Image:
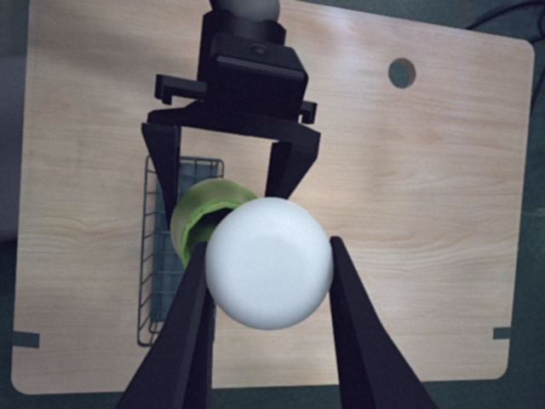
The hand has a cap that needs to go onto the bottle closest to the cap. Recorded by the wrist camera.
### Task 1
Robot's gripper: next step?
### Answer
Swing the cap's back end 10° right and 2° up in the image, pivoting on its leading end. Shift the cap 15.8 mm left. Then push it straight on.
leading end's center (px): (269, 253)
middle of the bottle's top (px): (227, 250)
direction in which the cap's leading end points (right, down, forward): [-0.01, -0.08, 1.00]
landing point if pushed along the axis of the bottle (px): (265, 249)
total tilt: 10°
